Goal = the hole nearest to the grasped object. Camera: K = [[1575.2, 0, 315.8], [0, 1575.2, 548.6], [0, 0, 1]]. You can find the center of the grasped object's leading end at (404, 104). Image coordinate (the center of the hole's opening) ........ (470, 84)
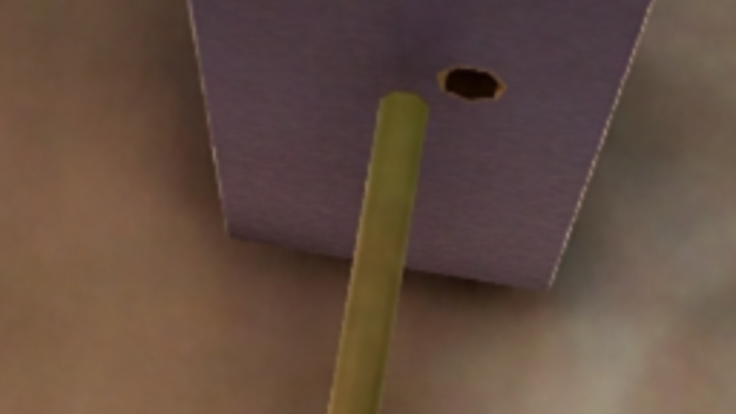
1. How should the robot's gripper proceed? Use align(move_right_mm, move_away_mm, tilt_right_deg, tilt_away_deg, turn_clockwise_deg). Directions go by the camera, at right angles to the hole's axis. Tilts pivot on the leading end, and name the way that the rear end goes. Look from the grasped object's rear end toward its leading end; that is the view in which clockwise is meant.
align(4.8, 0.5, -1, 5, 0)
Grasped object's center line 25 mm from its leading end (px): (352, 401)
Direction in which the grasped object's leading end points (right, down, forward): [0.17, -0.94, 0.29]
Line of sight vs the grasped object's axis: 57°
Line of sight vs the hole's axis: 61°
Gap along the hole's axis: 0.29 cm
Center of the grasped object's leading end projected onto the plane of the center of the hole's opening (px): (411, 70)
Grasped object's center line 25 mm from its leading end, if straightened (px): (347, 411)
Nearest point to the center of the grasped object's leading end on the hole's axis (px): (464, 118)
